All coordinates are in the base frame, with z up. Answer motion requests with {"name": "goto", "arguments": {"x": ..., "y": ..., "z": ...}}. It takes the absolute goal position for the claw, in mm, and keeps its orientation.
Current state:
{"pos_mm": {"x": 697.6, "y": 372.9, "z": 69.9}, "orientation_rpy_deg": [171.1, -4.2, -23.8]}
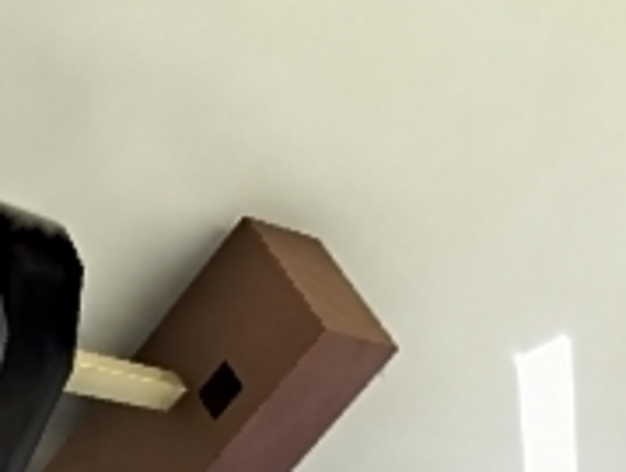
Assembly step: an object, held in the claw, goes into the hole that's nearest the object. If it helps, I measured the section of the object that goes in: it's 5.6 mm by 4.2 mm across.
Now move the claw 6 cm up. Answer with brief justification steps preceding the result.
Now at {"x": 697.6, "y": 372.9, "z": 69.9}
Move by {"x": 0.0, "y": 0.0, "z": 60.0}
x: 697.6 + 0.0 = 697.6
y: 372.9 + 0.0 = 372.9
z: 69.9 + 60.0 = 129.9
Final answer: {"name": "goto", "arguments": {"x": 697.6, "y": 372.9, "z": 129.9}}
